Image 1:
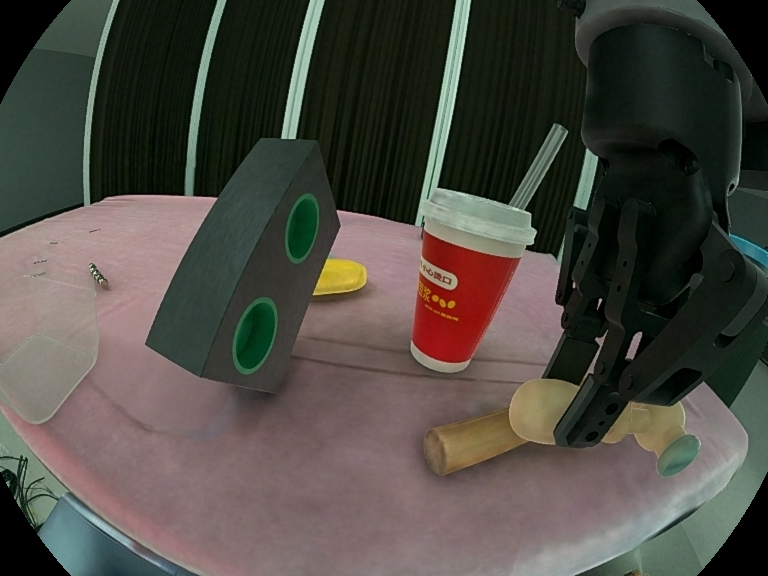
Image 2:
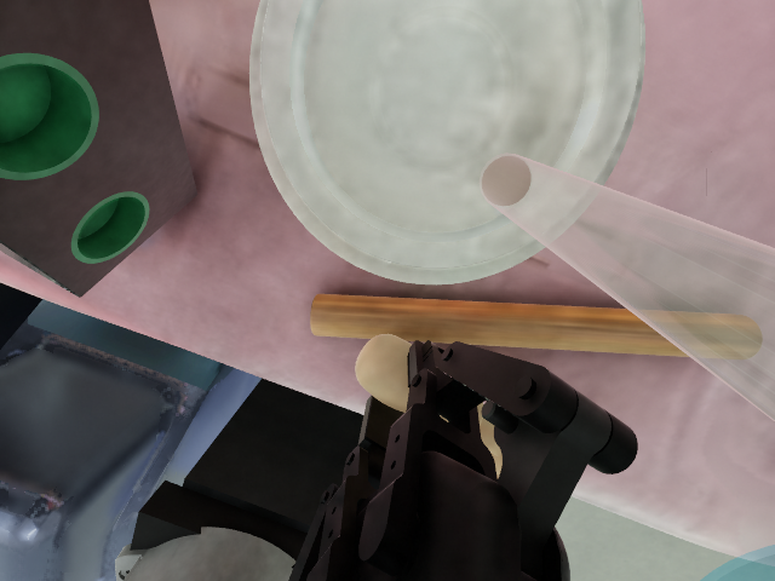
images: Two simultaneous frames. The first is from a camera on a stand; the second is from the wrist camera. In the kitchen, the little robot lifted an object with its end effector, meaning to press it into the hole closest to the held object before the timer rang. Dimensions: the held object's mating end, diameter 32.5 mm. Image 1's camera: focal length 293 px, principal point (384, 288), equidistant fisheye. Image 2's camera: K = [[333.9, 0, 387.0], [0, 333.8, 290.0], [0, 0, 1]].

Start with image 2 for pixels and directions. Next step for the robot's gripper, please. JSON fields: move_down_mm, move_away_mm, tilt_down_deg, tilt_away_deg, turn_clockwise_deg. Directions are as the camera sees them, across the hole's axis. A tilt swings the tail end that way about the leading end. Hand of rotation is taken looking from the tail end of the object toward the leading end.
{"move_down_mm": 14.0, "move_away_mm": -2.1, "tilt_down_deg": 0, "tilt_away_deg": 0, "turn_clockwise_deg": 0}
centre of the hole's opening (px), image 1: (257, 336)
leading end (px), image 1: (513, 405)
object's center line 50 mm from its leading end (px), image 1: (592, 417)
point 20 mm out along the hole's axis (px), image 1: (292, 349)
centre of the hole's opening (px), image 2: (114, 228)
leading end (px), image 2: (362, 350)
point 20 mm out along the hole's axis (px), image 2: (153, 252)
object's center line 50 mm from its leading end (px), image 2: (439, 400)
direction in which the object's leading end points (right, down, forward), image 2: [-0.82, -0.56, -0.11]
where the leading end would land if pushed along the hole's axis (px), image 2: (137, 206)
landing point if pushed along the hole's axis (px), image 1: (269, 340)
